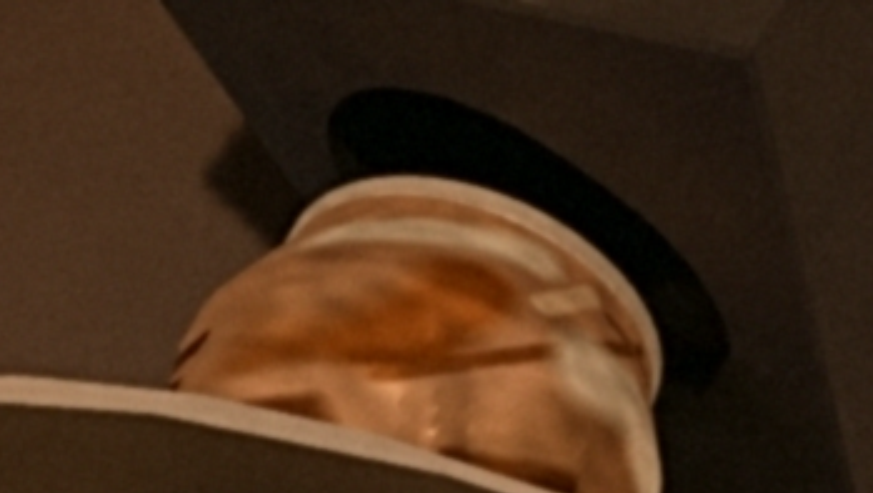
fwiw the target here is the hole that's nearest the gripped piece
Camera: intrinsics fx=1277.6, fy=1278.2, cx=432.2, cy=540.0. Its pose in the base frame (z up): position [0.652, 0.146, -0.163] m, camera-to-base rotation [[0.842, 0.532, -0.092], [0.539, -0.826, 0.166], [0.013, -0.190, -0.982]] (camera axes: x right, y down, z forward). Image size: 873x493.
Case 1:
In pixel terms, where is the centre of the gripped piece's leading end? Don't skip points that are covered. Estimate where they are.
(469,327)
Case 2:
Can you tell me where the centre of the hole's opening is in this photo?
(522,258)
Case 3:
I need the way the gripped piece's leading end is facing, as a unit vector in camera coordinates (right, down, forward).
[0.34, -0.82, 0.46]
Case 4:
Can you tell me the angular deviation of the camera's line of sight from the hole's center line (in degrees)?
68
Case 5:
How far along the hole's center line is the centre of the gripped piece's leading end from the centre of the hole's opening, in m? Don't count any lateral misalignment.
0.0139 m
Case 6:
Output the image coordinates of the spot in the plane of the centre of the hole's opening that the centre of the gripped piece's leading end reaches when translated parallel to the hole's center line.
(521,248)
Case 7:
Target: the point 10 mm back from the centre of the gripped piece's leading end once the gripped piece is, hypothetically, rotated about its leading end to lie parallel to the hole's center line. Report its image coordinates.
(430,385)
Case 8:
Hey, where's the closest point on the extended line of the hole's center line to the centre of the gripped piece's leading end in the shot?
(470,336)
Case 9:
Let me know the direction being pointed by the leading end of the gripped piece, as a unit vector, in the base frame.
[-0.19, 0.94, -0.29]
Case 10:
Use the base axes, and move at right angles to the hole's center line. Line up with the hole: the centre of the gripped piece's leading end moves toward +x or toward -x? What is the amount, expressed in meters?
0.0003 m +x
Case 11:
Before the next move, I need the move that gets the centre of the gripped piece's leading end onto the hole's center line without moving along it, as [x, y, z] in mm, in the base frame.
[0.3, 0.0, -3.3]
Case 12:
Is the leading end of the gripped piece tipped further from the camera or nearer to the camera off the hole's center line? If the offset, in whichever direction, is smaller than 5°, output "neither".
Further
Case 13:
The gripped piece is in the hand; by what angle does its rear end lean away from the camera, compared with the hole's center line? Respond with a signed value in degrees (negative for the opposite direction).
-19
